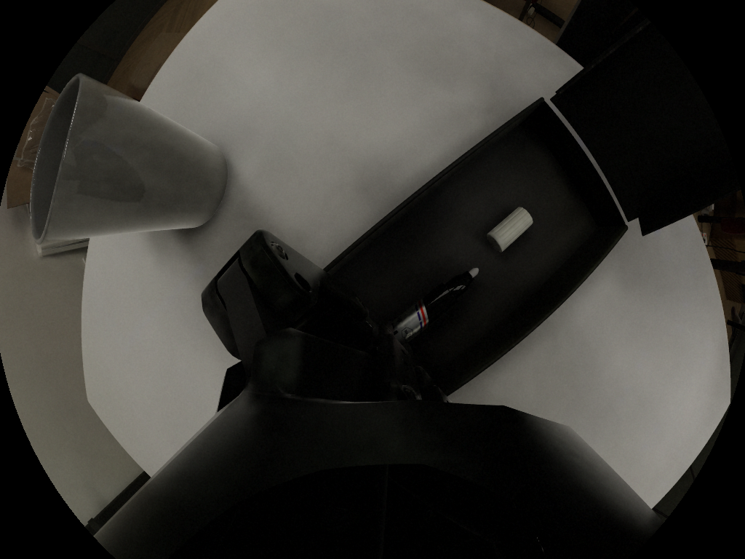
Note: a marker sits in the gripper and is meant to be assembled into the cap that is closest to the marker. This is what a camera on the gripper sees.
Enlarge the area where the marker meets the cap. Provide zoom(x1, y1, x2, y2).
zoom(440, 220, 540, 320)
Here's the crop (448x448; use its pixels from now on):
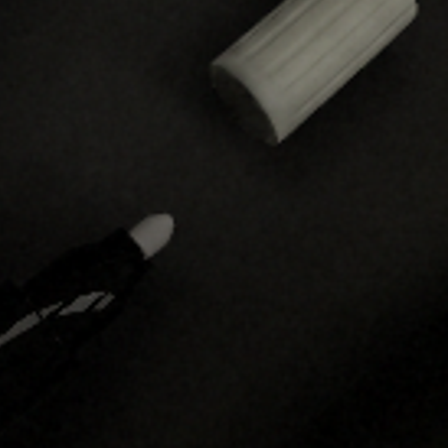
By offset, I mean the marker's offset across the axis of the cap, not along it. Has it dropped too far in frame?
Yes
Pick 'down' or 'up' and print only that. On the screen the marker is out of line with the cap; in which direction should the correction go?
up
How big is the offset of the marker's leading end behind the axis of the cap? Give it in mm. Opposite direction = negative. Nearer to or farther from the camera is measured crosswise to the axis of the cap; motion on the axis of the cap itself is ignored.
-1.8
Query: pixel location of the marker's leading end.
[172, 216]
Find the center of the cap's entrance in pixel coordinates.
[241, 106]
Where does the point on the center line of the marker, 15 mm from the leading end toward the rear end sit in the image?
[82, 292]
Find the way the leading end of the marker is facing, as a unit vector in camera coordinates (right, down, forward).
[0.75, -0.63, -0.18]
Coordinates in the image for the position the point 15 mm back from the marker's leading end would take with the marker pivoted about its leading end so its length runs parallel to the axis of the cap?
[82, 291]
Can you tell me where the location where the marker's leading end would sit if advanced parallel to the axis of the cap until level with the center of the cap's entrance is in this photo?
[268, 133]
